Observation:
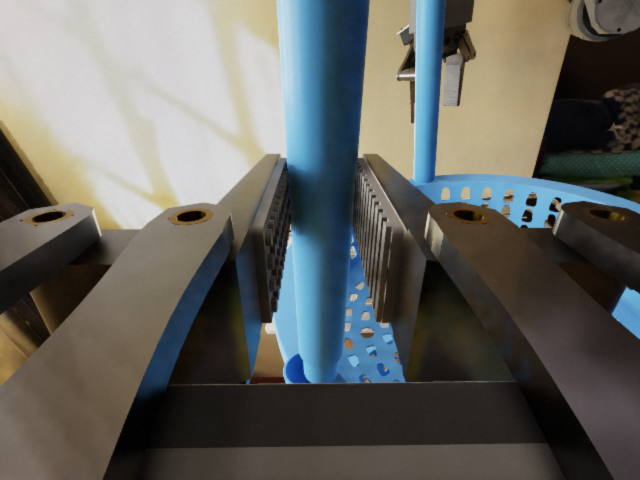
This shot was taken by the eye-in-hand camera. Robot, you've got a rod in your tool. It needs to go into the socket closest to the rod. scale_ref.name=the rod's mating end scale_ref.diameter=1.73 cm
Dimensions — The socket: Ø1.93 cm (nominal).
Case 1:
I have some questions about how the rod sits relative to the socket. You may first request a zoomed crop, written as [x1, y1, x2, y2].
[230, 290, 380, 440]
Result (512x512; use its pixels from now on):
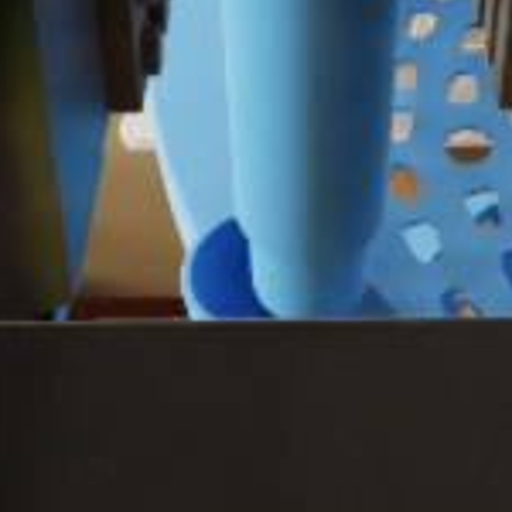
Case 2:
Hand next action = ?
Swing the rod's top 7 deg left and 4 deg to the far side, pivoting on its leading end. Move the rod 8.0 mm left and 6.7 mm to the far side. Then guide it straight in.
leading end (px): (309, 274)
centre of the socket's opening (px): (252, 265)
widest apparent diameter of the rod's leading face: 115 px
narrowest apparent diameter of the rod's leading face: 105 px
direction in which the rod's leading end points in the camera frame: [0.00, 0.81, 0.59]
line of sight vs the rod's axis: 32 deg
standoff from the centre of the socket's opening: 3.3 mm
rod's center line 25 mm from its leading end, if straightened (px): (284, 164)
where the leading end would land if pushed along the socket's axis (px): (313, 287)
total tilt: 8 deg
